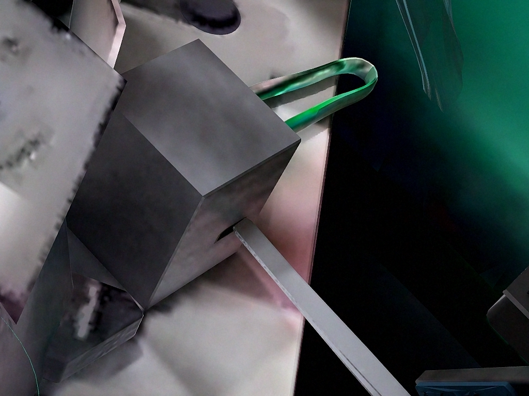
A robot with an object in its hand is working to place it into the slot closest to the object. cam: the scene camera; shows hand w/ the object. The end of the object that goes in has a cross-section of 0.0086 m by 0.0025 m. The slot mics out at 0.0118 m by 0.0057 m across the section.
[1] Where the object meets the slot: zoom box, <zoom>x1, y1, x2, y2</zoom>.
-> <zoom>190, 190, 290, 290</zoom>
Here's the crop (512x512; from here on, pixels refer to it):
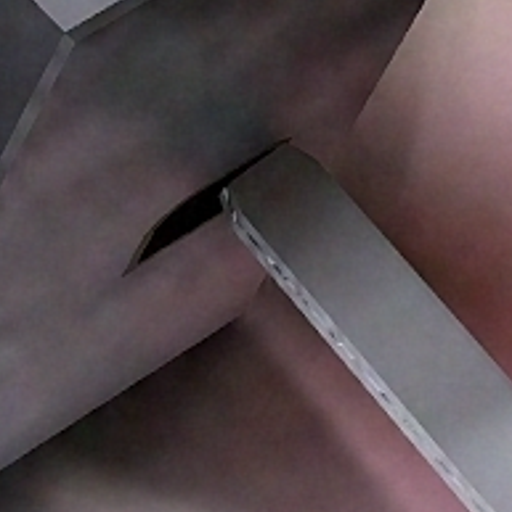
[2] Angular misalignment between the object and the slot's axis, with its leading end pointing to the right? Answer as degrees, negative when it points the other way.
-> 3
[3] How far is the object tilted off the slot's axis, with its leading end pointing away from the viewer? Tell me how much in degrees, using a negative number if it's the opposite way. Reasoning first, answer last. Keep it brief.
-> If it were straight, the object would be seen about 75° from end-on
It's seen about 84° from end-on
Its rear end leans 84 - 75 = 9° away from the viewer, so its leading end points toward the viewer
Answer: -9
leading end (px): (252, 167)
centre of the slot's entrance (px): (209, 202)
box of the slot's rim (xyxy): [138, 148, 275, 261]
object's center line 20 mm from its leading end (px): (457, 394)
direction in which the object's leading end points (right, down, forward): [-0.67, -0.74, 0.10]
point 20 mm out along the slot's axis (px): (418, 416)
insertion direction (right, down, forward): [-0.68, -0.69, 0.25]
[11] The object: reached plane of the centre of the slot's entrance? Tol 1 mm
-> yes
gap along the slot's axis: 0.5 mm
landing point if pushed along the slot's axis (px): (247, 161)
